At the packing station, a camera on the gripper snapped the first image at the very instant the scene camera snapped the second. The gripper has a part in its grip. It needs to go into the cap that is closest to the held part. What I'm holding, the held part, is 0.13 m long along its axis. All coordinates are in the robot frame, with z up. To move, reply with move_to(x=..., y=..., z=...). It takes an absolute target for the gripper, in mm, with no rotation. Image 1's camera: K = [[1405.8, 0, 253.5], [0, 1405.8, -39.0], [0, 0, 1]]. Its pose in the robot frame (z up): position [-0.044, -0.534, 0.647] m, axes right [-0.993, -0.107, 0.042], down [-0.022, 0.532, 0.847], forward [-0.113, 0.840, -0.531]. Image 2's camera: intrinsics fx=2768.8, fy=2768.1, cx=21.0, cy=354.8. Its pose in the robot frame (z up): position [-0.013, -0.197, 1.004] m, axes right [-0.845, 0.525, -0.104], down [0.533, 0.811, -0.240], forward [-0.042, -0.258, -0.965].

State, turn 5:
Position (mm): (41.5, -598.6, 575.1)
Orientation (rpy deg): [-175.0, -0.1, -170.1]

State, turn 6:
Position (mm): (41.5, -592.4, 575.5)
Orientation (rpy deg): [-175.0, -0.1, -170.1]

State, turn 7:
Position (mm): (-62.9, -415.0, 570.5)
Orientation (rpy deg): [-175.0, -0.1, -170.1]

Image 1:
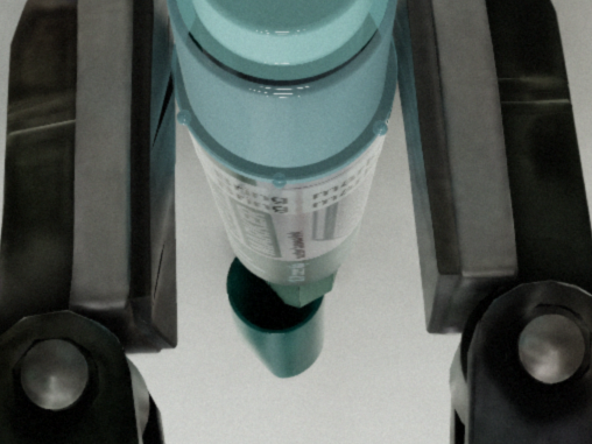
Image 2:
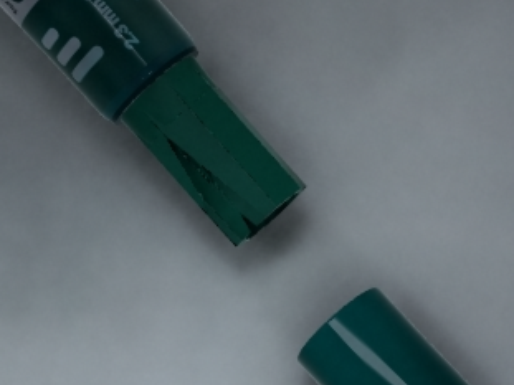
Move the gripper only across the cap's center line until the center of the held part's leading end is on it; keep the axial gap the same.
move_to(x=-59.4, y=-414.5, z=567.4)
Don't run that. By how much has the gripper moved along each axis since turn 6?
(-104.4, 177.4, -5.0)
